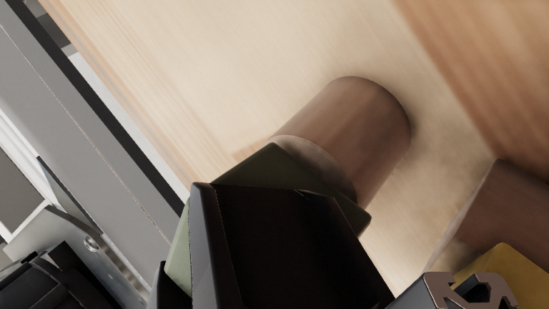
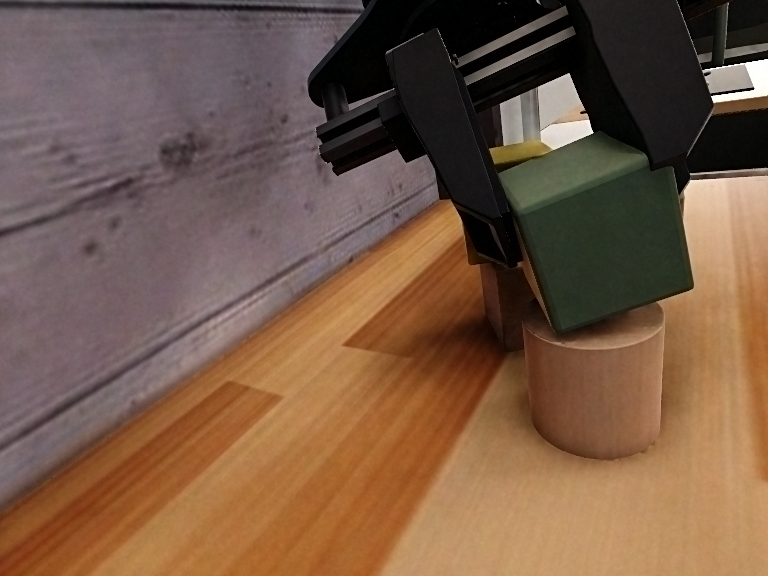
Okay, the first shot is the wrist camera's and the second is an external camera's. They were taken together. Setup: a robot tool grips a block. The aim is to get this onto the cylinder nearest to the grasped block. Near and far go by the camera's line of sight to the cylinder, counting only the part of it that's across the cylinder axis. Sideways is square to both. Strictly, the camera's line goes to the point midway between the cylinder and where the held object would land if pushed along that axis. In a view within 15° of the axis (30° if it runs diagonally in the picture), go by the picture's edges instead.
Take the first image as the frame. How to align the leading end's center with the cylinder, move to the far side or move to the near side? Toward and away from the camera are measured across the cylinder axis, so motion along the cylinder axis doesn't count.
near side
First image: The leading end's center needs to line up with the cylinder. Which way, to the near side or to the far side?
near side
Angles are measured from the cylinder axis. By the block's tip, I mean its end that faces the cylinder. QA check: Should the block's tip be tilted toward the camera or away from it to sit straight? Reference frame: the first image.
The tip should be tilted 12° toward the camera.
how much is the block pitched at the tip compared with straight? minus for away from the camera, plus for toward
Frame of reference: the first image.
-12°
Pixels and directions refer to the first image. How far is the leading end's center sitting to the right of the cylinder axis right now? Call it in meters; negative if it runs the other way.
+0.0035
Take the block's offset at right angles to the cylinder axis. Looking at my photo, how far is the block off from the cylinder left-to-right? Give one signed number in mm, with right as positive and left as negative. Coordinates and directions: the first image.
+3.5 mm
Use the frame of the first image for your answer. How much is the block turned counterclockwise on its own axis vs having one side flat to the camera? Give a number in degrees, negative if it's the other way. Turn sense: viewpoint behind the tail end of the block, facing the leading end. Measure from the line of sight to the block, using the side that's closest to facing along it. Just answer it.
+11
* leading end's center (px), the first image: (299, 216)
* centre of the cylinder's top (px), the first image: (304, 187)
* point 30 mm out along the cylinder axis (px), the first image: (222, 277)
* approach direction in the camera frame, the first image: [0.58, -0.56, 0.59]
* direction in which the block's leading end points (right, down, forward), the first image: [0.54, -0.40, 0.74]
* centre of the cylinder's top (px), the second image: (589, 312)
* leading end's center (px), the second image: (598, 282)
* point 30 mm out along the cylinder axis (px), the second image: (585, 175)
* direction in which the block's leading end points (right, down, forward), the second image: [0.41, 0.83, 0.38]
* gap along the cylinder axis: 0.0054 m
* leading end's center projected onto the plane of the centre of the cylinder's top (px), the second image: (598, 303)
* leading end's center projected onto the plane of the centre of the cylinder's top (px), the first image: (311, 201)
